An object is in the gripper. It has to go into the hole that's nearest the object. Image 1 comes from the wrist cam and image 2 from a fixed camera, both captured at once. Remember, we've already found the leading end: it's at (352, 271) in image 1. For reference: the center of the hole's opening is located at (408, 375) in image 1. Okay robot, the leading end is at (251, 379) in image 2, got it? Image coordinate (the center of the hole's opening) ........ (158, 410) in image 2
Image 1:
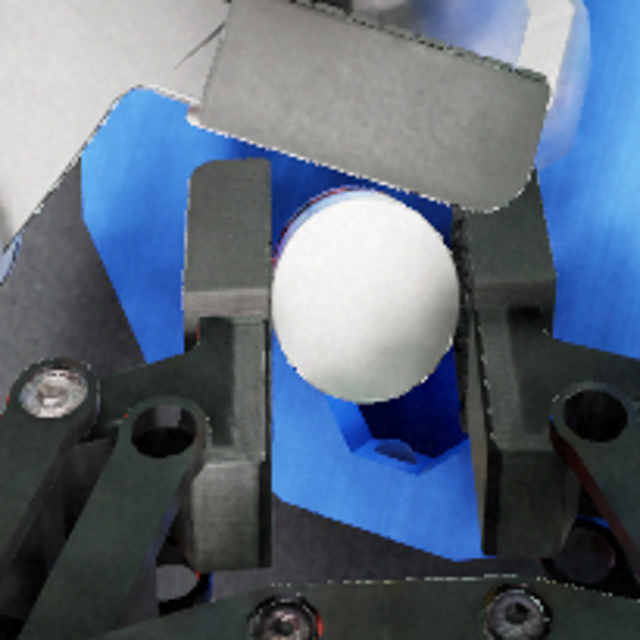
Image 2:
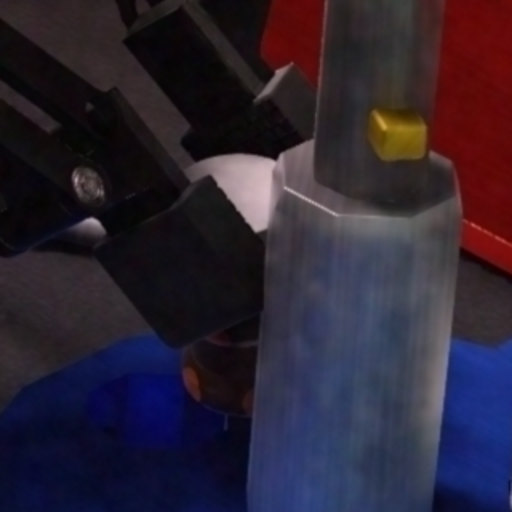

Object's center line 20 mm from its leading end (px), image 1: (360, 288)
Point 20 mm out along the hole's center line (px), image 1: (387, 387)
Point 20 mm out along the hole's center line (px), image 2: (166, 283)
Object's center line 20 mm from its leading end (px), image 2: (238, 261)
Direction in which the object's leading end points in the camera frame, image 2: [0.07, 0.76, 0.65]
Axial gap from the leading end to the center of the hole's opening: 5.8 mm
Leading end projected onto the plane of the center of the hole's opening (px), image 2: (248, 415)
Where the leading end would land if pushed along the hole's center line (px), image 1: (359, 271)
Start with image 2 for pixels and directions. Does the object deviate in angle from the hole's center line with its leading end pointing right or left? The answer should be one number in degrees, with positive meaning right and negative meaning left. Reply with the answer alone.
8
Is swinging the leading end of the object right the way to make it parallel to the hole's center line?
No
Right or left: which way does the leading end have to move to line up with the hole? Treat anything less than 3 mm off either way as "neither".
Left
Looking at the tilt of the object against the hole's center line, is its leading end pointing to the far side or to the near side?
Far side
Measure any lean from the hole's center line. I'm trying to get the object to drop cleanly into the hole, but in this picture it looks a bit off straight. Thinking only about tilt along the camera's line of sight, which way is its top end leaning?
Toward the camera
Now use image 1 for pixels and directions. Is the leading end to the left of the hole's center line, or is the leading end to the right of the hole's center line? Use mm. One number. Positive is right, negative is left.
-5.6
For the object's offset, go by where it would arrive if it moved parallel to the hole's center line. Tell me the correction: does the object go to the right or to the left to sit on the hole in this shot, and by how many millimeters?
To the right, 5.6 millimeters
